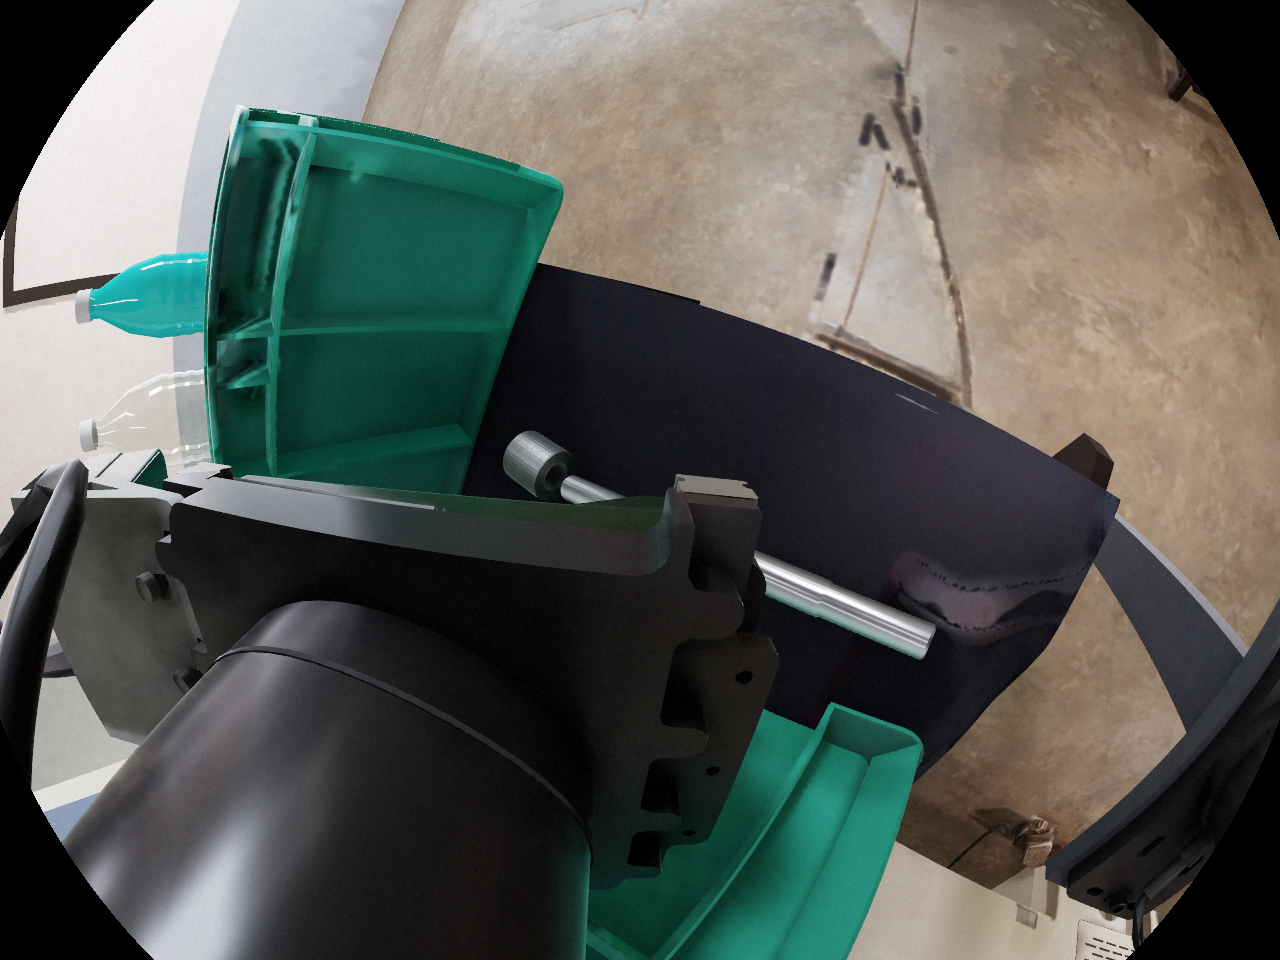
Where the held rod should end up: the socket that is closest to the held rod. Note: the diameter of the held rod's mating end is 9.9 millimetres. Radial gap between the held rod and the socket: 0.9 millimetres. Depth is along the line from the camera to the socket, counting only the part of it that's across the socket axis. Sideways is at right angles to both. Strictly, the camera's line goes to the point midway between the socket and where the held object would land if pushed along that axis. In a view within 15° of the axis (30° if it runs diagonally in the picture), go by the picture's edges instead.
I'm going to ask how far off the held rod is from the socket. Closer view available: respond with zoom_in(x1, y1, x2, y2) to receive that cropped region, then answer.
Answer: zoom_in(510, 440, 610, 540)
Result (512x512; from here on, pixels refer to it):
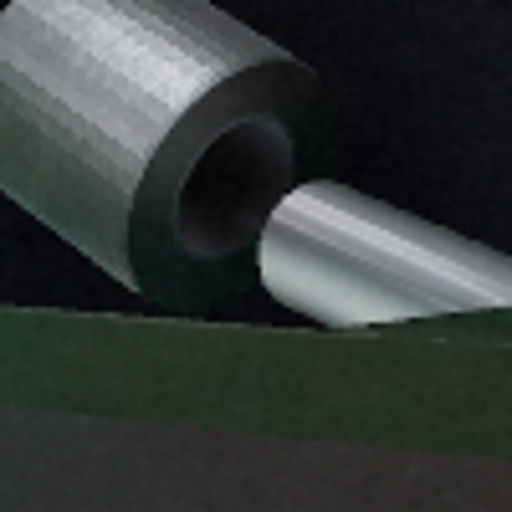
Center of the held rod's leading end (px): (303, 240)
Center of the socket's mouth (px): (235, 188)
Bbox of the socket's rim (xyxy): [177, 119, 291, 256]
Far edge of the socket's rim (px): (272, 214)
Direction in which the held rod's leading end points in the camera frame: [-0.72, -0.27, 0.63]
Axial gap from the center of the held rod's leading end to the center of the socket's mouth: 6.8 mm
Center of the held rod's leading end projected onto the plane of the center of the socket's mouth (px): (244, 199)

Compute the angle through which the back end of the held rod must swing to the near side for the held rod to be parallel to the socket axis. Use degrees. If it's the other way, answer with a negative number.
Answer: -12.0

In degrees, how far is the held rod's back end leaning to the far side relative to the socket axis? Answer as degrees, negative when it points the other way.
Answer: -12.0

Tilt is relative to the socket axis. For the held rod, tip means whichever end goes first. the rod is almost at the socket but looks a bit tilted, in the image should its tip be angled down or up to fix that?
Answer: its tip should be angled up.
